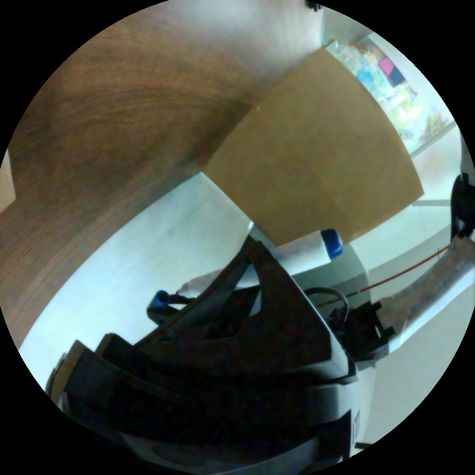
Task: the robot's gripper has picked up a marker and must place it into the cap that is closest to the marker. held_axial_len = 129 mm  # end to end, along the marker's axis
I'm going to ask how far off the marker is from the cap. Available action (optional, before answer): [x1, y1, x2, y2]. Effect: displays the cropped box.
[130, 250, 230, 350]
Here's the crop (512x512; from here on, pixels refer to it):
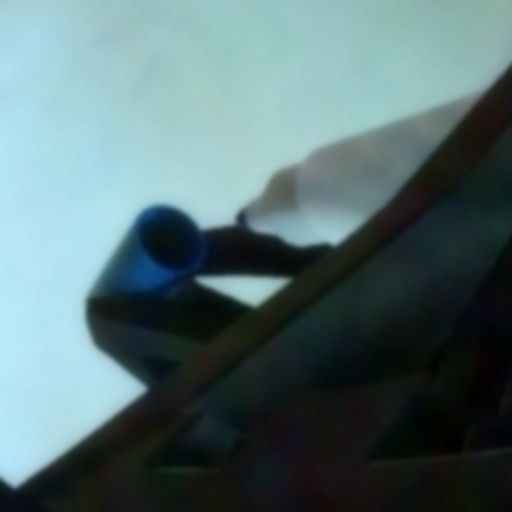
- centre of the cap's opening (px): (170, 238)
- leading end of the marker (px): (239, 220)
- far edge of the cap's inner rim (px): (188, 218)
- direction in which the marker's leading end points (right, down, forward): [-0.78, 0.36, 0.51]
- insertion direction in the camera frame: [-0.63, 0.66, 0.40]
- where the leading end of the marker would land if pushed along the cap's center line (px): (189, 276)
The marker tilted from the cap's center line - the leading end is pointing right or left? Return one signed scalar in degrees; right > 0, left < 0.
-17
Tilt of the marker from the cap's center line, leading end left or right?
left
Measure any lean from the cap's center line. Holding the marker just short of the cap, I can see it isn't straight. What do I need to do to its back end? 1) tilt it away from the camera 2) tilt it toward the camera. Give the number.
1
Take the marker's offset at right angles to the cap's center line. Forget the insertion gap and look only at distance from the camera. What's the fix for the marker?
Move it away from the camera.
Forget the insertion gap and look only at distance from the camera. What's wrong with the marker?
Too close to the camera.
